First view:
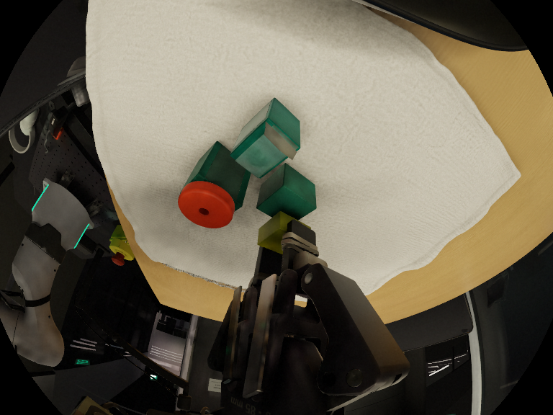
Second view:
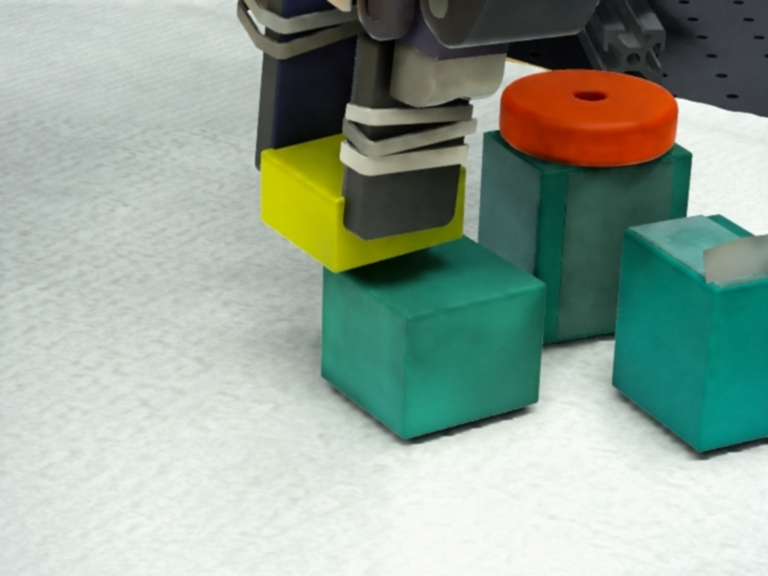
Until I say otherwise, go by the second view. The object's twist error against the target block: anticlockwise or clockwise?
The twist error is anticlockwise.
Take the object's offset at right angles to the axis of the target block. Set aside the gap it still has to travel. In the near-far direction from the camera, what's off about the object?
It's too far from the camera.
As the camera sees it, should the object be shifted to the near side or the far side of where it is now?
the near side
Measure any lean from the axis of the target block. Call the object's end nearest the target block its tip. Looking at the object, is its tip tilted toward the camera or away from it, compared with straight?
away
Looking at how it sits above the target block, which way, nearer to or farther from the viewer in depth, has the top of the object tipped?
Toward the viewer
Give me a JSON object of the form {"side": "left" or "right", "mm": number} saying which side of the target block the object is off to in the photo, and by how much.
{"side": "left", "mm": 14.1}
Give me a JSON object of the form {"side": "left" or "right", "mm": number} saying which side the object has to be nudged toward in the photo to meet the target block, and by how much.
{"side": "right", "mm": 14.1}
